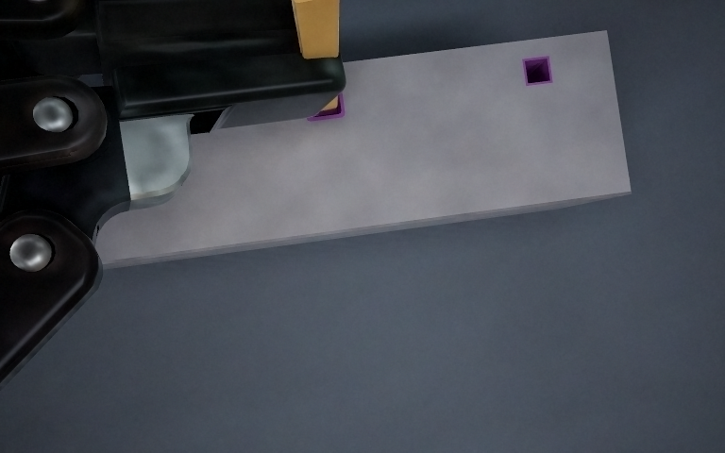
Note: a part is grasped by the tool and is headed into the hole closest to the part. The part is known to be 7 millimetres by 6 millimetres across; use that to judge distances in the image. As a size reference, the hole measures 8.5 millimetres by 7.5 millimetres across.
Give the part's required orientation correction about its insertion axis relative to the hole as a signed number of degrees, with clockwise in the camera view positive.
5°
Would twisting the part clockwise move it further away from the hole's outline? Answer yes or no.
No
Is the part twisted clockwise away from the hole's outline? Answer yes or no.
No
